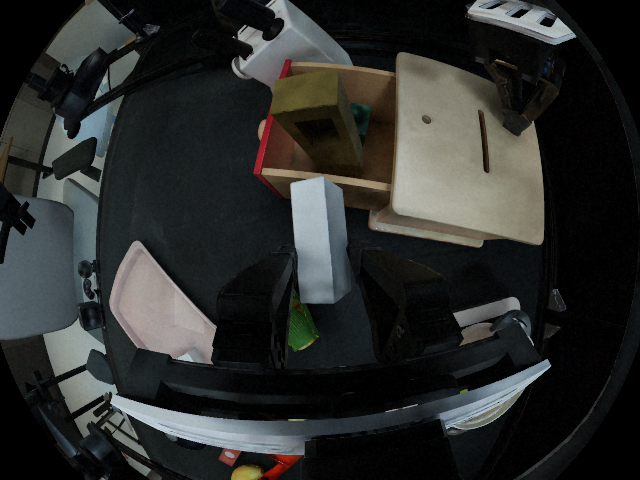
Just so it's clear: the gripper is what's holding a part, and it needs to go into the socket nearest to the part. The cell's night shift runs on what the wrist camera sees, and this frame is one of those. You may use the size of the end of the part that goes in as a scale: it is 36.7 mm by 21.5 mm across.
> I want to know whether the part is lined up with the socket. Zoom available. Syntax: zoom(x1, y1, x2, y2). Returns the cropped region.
zoom(200, 80, 470, 350)
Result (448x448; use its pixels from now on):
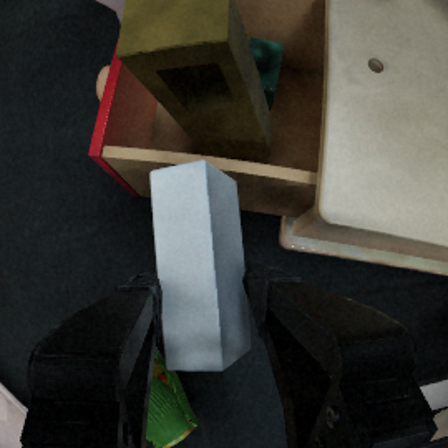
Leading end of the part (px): (196, 175)
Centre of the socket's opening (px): (200, 90)
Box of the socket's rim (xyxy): [154, 63, 238, 111]
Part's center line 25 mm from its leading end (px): (201, 239)
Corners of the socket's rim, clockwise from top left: (154, 70), (217, 63), (238, 107), (187, 111)
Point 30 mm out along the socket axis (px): (197, 157)
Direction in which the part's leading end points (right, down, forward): [-0.09, -1.00, 0.03]
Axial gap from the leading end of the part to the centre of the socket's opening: 37.5 mm
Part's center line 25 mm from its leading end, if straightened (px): (193, 239)
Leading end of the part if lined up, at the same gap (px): (196, 175)
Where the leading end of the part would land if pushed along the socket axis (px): (200, 89)
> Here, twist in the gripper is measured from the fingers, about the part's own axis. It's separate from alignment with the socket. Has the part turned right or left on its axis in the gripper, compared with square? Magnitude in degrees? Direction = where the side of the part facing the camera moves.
26 degrees left
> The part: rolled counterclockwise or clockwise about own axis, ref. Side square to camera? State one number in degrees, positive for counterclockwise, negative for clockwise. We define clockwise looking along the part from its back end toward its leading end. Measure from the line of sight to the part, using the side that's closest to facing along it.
22
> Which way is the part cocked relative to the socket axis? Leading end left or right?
Left
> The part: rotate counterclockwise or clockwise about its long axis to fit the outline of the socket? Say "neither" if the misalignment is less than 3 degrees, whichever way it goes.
Clockwise
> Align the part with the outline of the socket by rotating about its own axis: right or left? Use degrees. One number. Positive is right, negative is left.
6
